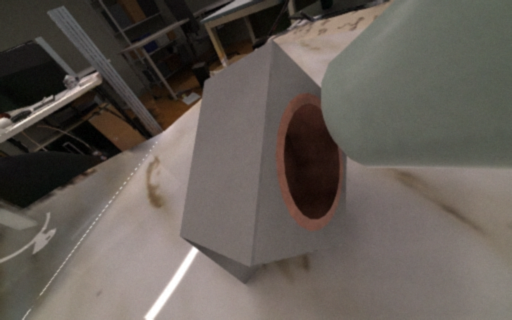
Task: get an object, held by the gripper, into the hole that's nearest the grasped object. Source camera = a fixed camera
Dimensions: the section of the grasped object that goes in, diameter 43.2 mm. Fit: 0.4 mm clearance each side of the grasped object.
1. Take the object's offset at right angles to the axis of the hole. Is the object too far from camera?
No

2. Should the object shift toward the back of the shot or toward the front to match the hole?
Toward the back

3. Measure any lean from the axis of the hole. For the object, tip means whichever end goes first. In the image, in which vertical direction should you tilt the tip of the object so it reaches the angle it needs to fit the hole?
Up

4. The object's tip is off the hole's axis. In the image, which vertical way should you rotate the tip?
Up

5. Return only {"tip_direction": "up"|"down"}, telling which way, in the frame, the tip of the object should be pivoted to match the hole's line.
{"tip_direction": "up"}

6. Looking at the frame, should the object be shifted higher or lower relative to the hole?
Lower

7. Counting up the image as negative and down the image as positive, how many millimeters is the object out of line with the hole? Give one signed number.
-12.6 mm

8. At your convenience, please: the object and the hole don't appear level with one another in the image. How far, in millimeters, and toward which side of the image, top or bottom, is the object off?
Toward the top, 12.6 mm

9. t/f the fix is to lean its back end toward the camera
true

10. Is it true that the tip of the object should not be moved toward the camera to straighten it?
Yes

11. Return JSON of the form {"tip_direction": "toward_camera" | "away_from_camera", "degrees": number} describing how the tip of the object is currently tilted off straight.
{"tip_direction": "toward_camera", "degrees": 9}
